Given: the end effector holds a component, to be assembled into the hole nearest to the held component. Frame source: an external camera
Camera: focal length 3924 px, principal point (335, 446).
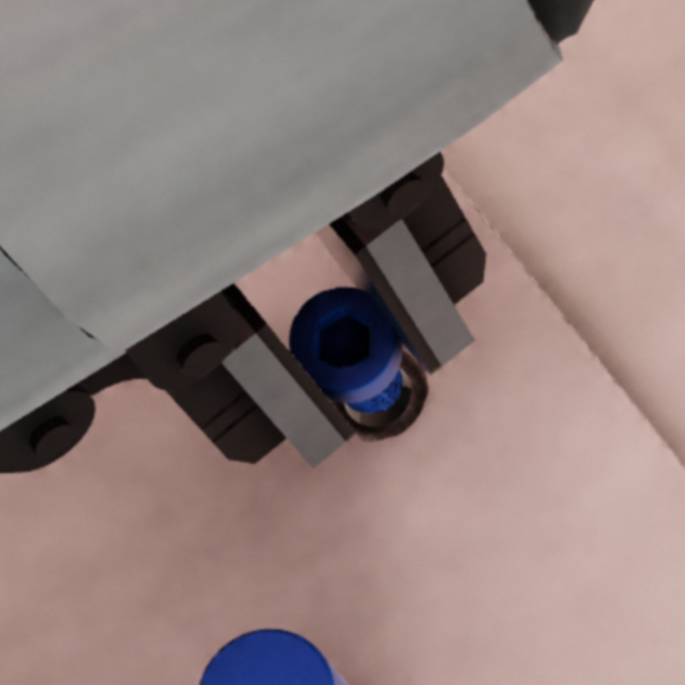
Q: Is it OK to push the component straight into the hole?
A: No. Tilt the component's upper end 6° to the left and 9° toward the top of the picture, pivoting on its bottom. Then guide it straight in.
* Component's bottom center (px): (370, 382)
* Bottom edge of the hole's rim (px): (377, 426)
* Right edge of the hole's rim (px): (411, 390)
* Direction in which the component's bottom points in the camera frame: [0.13, 0.17, 0.98]
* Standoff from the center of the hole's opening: 3.5 mm
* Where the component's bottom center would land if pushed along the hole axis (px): (376, 391)
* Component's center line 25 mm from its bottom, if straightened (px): (324, 314)
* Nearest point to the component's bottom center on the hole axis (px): (371, 384)
